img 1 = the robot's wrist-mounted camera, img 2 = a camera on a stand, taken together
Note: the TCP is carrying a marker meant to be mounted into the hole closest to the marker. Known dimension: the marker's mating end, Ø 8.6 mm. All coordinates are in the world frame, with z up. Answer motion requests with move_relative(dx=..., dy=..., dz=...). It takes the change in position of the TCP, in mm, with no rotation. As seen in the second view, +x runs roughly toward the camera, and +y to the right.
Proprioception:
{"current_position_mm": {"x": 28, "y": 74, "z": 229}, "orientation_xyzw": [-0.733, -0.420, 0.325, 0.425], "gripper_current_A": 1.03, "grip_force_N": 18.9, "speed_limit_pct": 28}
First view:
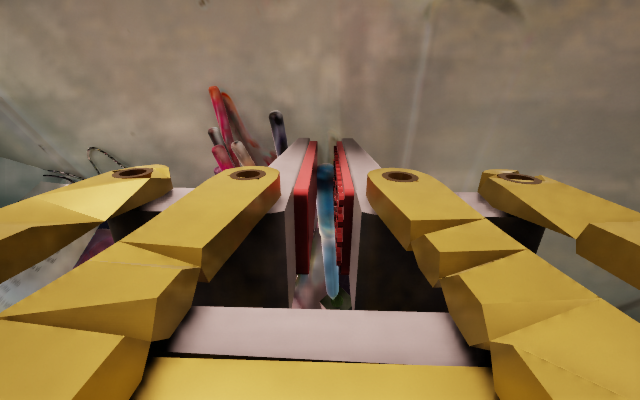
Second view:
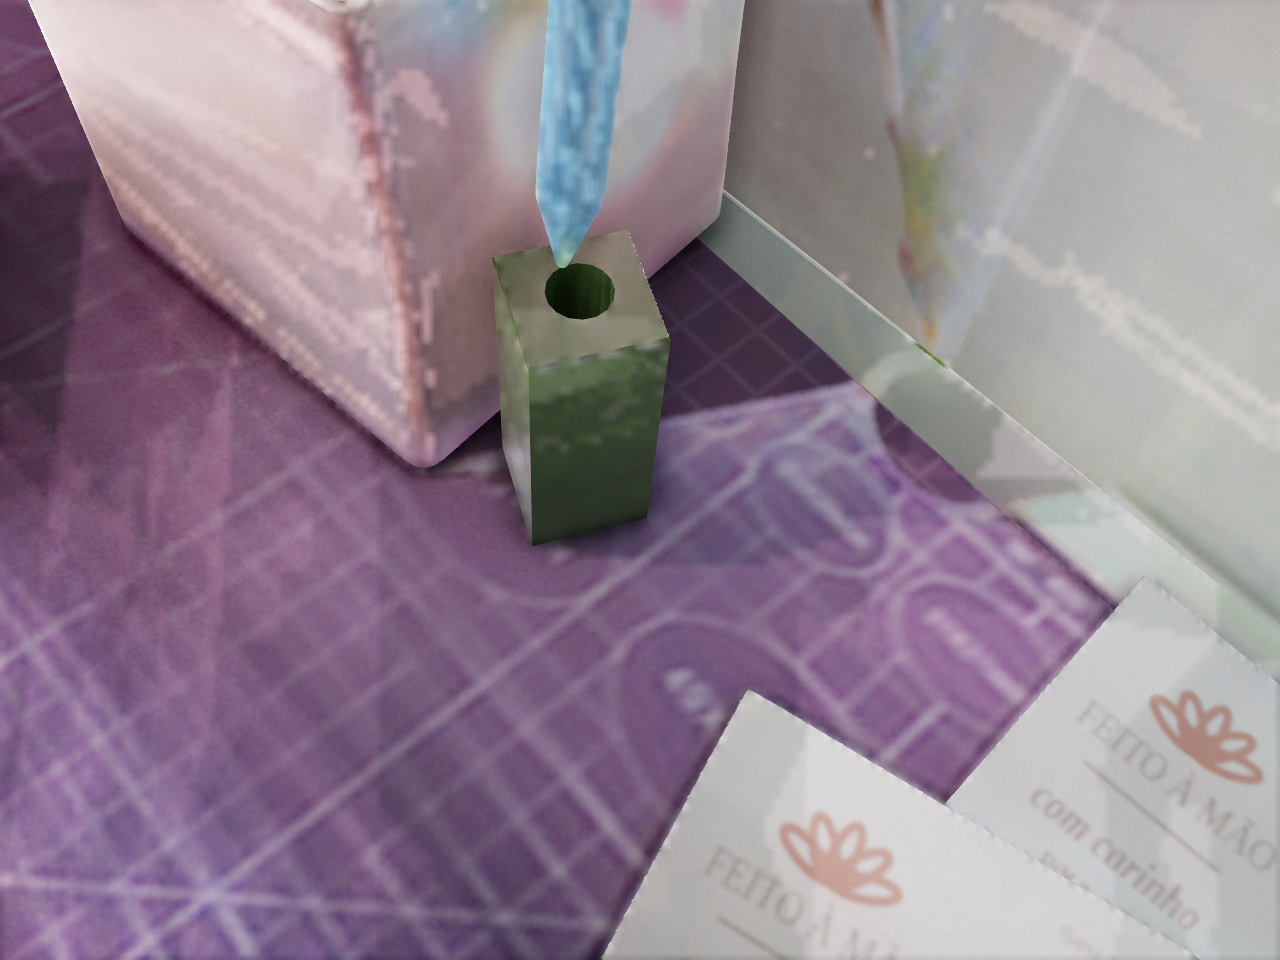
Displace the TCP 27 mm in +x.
move_relative(dx=27, dy=0, dz=0)
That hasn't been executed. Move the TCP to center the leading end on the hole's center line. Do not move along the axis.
move_relative(dx=1, dy=2, dz=0)
